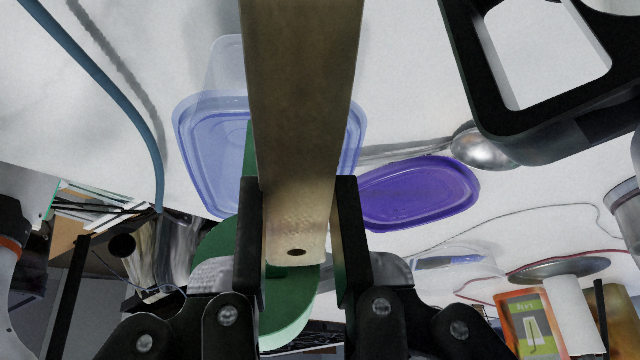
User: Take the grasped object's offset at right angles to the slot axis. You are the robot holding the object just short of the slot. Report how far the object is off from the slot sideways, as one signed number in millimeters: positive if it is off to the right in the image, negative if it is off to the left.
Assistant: +19.2 mm

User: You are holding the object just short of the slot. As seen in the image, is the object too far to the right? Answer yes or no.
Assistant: Yes

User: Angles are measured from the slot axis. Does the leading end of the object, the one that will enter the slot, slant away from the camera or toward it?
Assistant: toward

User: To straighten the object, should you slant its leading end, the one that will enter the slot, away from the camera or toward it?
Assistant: away

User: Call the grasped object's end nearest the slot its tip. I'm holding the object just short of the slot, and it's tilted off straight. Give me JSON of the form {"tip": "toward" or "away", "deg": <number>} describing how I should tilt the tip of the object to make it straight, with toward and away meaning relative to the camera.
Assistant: {"tip": "away", "deg": 3}
